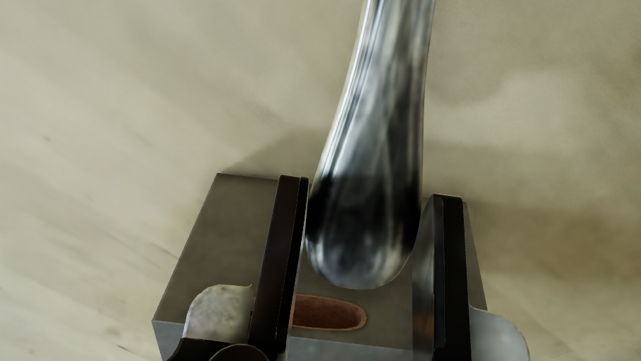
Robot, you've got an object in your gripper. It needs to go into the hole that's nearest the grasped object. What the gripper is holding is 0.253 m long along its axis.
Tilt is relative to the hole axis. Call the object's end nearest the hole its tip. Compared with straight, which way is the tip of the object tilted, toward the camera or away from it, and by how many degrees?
Toward the camera, 7°

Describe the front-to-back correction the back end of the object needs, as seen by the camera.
Leaning toward the camera

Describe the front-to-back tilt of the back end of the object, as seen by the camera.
Leaning away from the camera

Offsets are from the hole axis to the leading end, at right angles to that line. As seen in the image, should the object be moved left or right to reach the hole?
Left

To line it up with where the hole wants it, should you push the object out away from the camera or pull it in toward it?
Push out

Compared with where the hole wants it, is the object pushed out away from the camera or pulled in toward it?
Pulled in

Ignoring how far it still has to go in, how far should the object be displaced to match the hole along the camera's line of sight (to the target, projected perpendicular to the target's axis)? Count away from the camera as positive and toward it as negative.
+1.7 mm
